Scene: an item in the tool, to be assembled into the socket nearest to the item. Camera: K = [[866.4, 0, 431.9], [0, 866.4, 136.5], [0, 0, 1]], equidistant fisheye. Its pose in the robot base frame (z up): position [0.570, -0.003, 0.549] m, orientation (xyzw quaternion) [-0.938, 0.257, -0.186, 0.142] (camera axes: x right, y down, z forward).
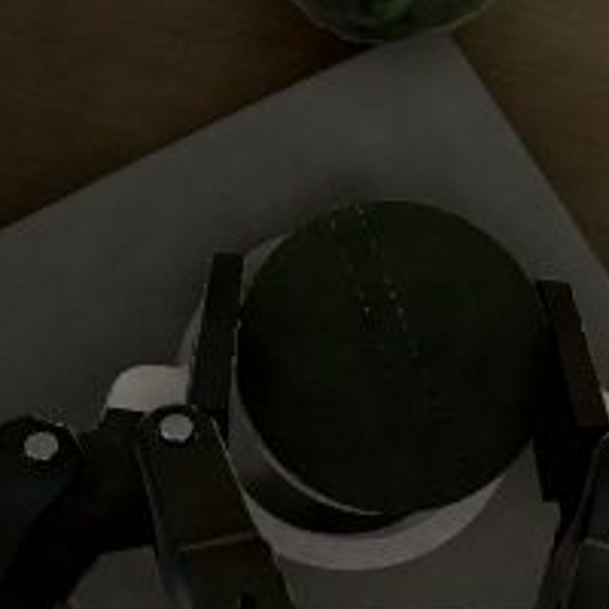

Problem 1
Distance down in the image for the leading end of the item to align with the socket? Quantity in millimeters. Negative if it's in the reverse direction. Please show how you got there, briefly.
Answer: Leading end at (380, 372), socket at (353, 394)
Gap along the axis ≈ 5.5 mm
Pushed straight in, it lands at (374, 374)
Its miss has a component of 20.7 px up in the image
Scale that way ≈ 4.97 px/mm
Offset = 20.7 / 4.97 = 4.2 mm
Answer: 4.2
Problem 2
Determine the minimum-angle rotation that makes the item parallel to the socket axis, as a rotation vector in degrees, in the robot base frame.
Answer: [5, 3, 0]
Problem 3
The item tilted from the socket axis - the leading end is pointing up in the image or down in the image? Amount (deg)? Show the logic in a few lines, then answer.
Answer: Leading end at (380, 372)
20 mm back along its center line: (396, 353)
If it were straight, that would be at (406, 359)
The difference has a component of 5.9 px up in the image
At about 5.74 px/mm, that's 5.9 / 5.74 = 1.0 mm
Its rear end leans asin(1.0 / 20) = 3° that way, so its leading end points down in the image
Answer: 3° down
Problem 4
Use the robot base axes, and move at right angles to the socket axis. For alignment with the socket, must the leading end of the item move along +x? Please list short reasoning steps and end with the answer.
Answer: Move right ≈ -4.2 mm, along [0.83, -0.56, 0.00]
Move down in the image ≈ 4.2 mm, along [-0.56, -0.83, 0.00]
x: -4.2 × 0.83 + 4.2 × -0.56 = -5.8 mm
Answer: No
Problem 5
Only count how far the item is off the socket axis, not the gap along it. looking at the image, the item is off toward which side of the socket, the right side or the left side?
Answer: the right side
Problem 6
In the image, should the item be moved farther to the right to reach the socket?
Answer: No
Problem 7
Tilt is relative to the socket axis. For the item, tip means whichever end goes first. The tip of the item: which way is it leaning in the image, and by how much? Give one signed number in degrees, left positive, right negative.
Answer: -5°
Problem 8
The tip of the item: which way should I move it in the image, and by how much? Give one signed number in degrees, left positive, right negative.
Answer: 5°
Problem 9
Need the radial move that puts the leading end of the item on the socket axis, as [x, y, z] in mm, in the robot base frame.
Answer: [-5.8, -1.2, 0.0]
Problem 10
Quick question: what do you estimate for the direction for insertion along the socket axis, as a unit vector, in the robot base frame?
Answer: [0.00, 0.00, -1.00]
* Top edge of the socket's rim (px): (356, 253)
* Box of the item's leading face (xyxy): [237, 237, 519, 514]
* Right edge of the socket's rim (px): (493, 398)
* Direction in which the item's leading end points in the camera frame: [-0.19, 0.42, 0.89]
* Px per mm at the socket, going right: 5.0
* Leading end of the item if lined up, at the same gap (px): (359, 392)
